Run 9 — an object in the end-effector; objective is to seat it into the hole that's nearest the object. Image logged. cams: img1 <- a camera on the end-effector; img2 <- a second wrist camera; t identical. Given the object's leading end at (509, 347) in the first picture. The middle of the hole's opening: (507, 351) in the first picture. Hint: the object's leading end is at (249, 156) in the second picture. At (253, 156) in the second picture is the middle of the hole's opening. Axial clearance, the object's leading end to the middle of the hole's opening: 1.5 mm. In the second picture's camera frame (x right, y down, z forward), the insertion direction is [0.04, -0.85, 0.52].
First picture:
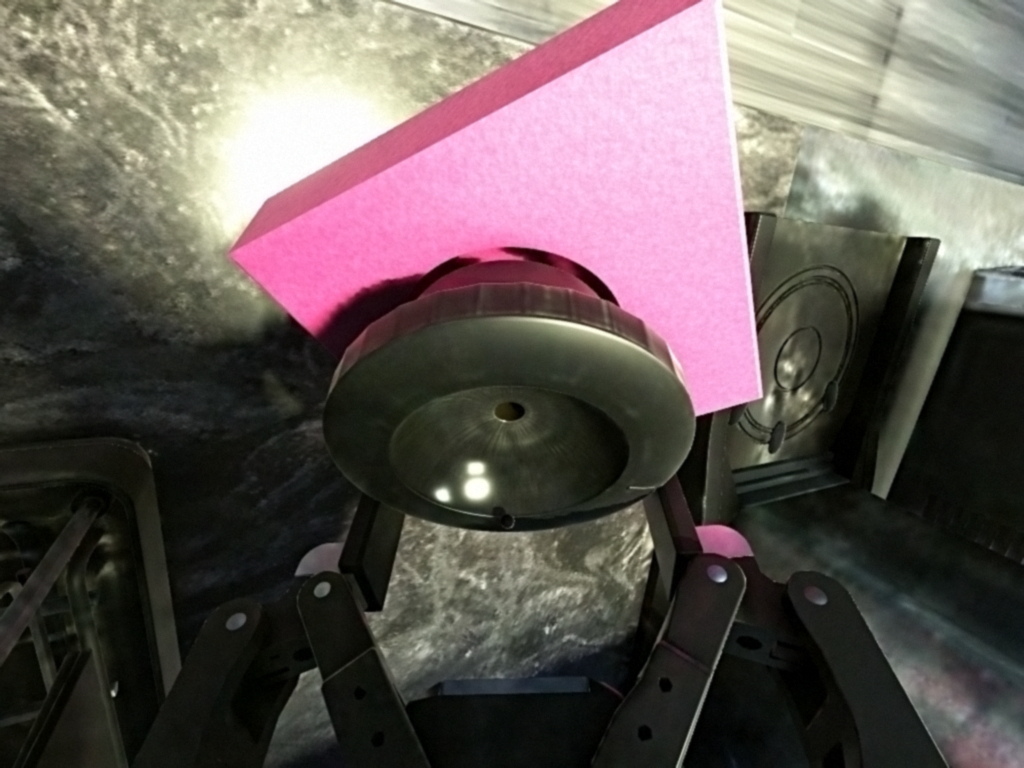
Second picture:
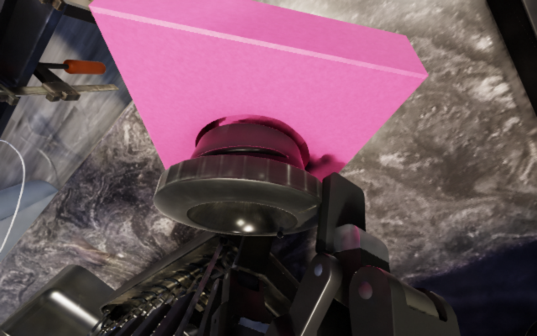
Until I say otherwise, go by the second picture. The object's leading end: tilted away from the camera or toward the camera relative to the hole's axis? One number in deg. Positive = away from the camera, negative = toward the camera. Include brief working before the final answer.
Leading end at (249, 156)
30 mm back along its center line: (245, 200)
If it were straight, that would be at (245, 199)
The difference has a component of 0.6 px away from the camera
At about 0.68 px/mm, that's 0.6 / 0.68 = 0.9 mm
Its back end leans asin(0.9 / 30) = 2° that way, so its leading end points toward the camera
Final answer: -2
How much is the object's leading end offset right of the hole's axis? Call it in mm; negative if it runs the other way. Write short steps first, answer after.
Leading end at (249, 156), hole at (253, 156)
Gap along the axis ≈ 1.5 mm
Pushed straight in, it lands at (249, 154)
Its miss has a component of 3.8 px left
Scale that way ≈ 1.54 px/mm
Offset = 3.8 / 1.54 = 2.5 mm
Final answer: -2.5
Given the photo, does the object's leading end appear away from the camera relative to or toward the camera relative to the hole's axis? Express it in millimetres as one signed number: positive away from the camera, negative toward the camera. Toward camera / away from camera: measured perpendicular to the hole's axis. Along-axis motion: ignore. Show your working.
The second picture: leading end at (249, 156), hole at (253, 156)
The first picture: leading end at (509, 347), hole at (507, 351)
Let g be the gap along the axis, d the offset away from the second picture's camera, and s the offset to the right in the second picture
s ≈ -2.5 mm
In the second picture it looks 0.1 mm out along the axis: 0.82 g + 0.57 d + 0.01 s = 0.1
In the first picture it looks 0.5 mm across the axis (right is positive): -0.89 d + 0.45 s = 0.5
Solving: g = 1.4 mm, d = -1.8 mm
Final answer: -1.8
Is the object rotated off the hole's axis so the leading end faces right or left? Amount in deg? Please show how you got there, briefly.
Leading end at (249, 156)
30 mm back along its center line: (245, 200)
If it were straight, that would be at (245, 199)
The difference has a component of 0.3 px right
At about 1.76 px/mm, that's 0.3 / 1.76 = 0.2 mm
Its back end leans asin(0.2 / 30) = 0° that way
Final answer: 0°
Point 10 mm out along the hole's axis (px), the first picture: (508, 374)
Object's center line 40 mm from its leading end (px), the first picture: (509, 457)
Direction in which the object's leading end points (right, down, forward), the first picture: [-0.01, -0.75, 0.67]
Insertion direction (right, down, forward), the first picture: [-0.03, -0.73, 0.68]
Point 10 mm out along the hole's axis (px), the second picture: (252, 169)
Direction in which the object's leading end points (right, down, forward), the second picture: [0.04, -0.87, 0.50]
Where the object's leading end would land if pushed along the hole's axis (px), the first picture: (509, 344)
